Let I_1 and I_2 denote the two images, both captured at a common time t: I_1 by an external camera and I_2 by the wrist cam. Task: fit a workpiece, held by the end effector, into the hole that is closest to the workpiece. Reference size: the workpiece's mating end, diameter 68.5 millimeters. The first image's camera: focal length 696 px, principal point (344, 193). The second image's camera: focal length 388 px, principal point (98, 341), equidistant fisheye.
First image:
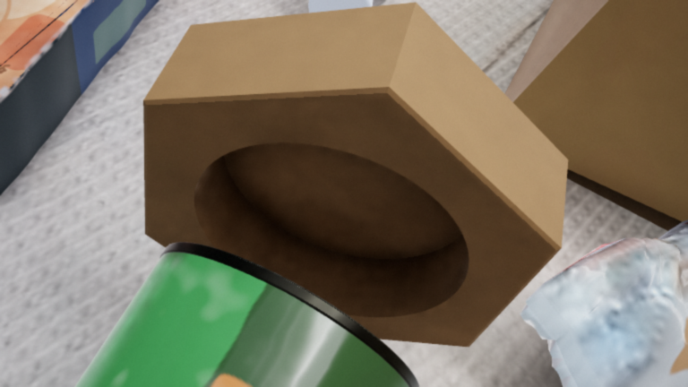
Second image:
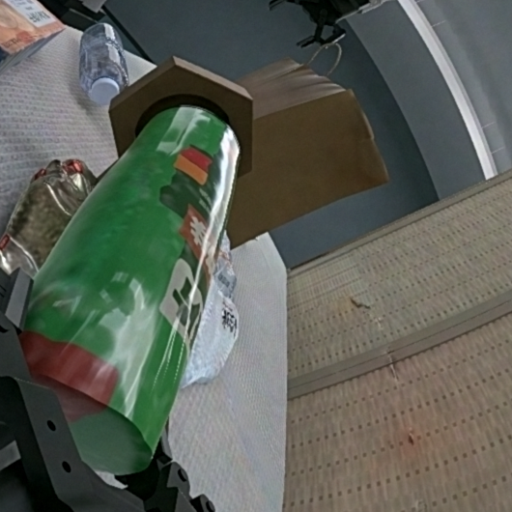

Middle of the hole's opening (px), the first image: (327, 242)
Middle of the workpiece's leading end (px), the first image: (289, 325)
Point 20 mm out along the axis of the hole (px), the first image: (306, 306)
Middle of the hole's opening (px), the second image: (185, 140)
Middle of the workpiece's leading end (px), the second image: (189, 152)
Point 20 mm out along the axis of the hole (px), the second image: (187, 152)
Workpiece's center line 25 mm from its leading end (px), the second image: (181, 168)
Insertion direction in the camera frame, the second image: [0.09, -0.81, 0.58]
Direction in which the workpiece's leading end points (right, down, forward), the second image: [0.37, -0.76, 0.53]
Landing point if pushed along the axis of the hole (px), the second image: (185, 136)
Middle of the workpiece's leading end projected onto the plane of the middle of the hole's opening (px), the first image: (320, 234)
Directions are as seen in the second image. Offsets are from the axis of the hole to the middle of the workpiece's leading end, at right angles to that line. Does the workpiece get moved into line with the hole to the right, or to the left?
left
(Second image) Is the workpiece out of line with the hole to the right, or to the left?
right
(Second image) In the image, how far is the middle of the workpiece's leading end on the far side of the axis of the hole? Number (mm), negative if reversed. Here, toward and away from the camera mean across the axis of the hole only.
-3.2
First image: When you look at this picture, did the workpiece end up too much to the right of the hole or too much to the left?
left
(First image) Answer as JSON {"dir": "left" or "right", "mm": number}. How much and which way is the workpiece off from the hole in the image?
{"dir": "left", "mm": 2.4}
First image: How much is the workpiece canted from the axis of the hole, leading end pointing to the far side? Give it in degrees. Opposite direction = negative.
-12
